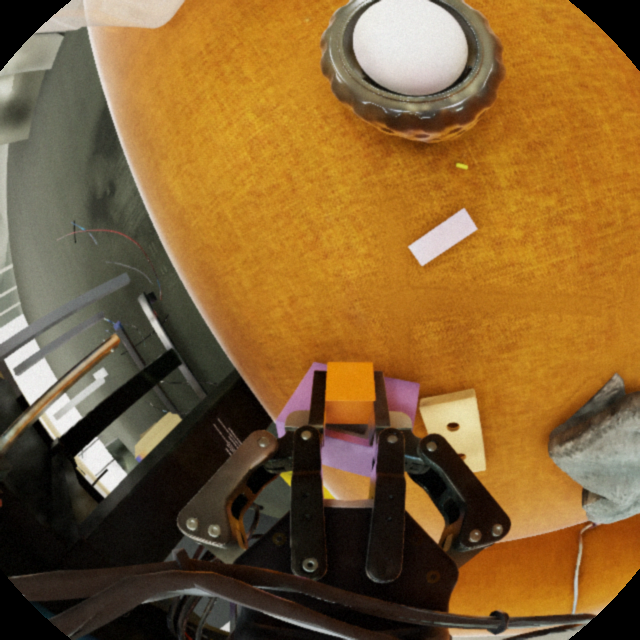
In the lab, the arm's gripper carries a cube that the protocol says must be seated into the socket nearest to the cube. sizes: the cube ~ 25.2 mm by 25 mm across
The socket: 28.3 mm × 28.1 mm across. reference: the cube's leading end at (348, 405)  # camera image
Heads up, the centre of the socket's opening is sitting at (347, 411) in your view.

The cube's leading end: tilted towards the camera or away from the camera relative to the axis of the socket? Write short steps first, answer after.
If it were straight, the cube would be seen about 43° from end-on
It's seen about 31° from end-on
Its rear end leans 43 - 31 = 12° towards the camera, so its leading end points away from the camera
So: away
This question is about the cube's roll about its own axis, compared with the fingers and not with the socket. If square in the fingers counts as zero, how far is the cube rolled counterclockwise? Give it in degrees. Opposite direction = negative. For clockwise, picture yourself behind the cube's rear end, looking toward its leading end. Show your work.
Across its leading end, its midline runs from (327, 405) to (369, 405)
Square in the fingers, that would run from (327, 405) to (369, 405)
So it's rolled about 0°
So: 0
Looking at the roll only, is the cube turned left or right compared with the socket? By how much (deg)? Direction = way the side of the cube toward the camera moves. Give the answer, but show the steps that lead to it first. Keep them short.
Across its leading end, its midline runs from (327, 405) to (369, 405)
Matched to the socket, that would run from (328, 399) to (368, 410)
So it's rolled about 17° right
So: 17 degrees right
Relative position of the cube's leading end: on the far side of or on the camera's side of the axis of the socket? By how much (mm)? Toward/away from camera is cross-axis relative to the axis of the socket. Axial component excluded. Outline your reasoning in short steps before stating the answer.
Leading end at (348, 405), socket at (347, 411)
Gap along the axis ≈ 5.4 mm
Pushed straight in, it lands at (348, 411)
Its miss has a component of 0.5 px away from the camera
Scale that way ≈ 1.22 px/mm
Offset = 0.5 / 1.22 = 0.4 mm
So: 0.4 mm to the far side
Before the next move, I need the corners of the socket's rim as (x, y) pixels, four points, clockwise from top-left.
(333, 391), (375, 401), (364, 435), (317, 422)
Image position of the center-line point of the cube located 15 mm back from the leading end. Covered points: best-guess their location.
(349, 391)
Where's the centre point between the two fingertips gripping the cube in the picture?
(349, 382)
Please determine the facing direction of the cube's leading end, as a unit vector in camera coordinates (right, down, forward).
[0.04, 0.75, 0.66]
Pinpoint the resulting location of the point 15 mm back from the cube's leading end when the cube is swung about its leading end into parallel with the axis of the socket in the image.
(349, 387)
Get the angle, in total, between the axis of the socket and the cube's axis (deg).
12
